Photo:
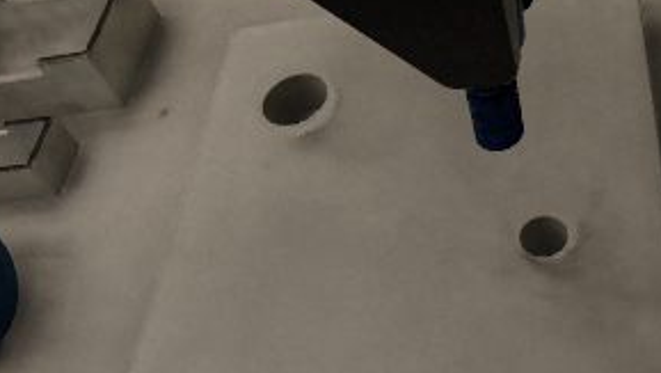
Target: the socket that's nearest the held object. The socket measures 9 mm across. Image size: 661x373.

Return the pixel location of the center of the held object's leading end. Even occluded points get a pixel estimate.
(499, 134)
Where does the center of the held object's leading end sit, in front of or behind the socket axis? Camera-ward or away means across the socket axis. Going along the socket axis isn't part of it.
Behind
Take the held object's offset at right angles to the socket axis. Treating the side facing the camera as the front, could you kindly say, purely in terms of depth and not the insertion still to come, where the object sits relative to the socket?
Behind it
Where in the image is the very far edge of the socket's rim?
(539, 216)
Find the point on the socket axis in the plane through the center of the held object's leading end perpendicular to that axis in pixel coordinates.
(528, 151)
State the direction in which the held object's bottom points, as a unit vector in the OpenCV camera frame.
[0.25, 0.62, 0.75]
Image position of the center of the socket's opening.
(543, 235)
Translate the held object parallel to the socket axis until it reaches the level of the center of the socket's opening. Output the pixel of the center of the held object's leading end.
(518, 219)
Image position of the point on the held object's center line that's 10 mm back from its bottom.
(491, 91)
